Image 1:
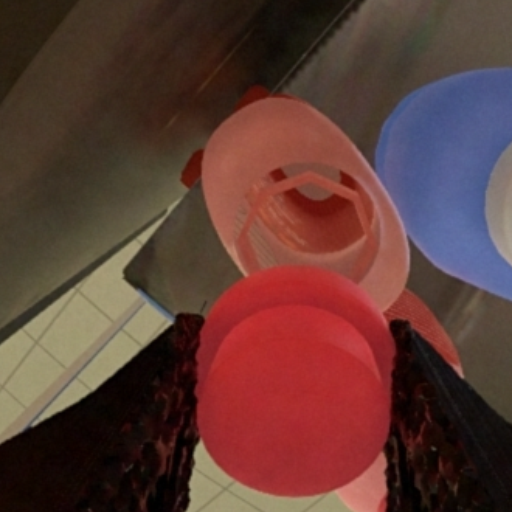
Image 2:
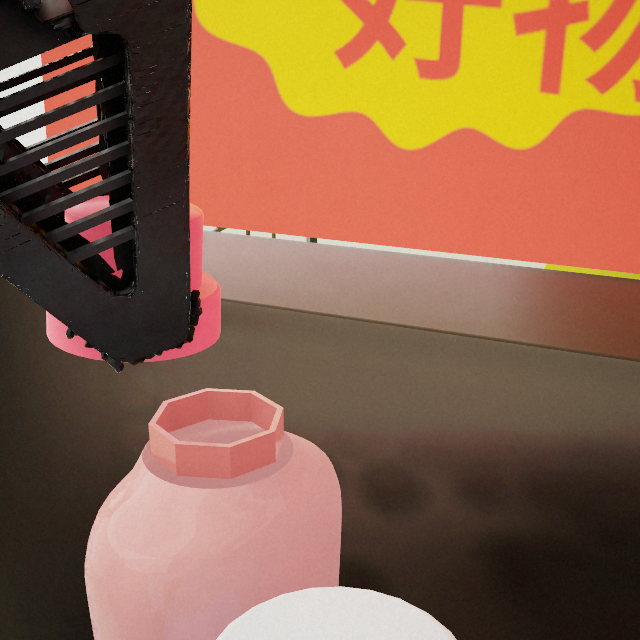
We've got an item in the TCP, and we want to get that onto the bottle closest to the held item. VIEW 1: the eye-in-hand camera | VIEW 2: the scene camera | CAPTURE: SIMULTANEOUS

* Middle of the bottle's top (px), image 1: (307, 244)
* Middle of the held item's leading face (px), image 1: (295, 357)
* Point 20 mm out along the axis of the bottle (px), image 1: (307, 271)
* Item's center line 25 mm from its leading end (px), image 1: (293, 420)
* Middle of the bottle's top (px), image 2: (217, 415)
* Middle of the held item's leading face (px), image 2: (135, 330)
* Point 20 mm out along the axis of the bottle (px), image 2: (214, 333)
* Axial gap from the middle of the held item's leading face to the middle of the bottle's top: 21.9 mm
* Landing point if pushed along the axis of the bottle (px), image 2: (142, 421)
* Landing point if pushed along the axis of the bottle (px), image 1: (297, 314)
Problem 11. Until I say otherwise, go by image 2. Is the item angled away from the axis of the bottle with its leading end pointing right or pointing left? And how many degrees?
Left, 4 degrees
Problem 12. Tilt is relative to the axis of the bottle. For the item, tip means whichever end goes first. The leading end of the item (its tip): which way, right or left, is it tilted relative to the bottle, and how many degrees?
Left, 4°
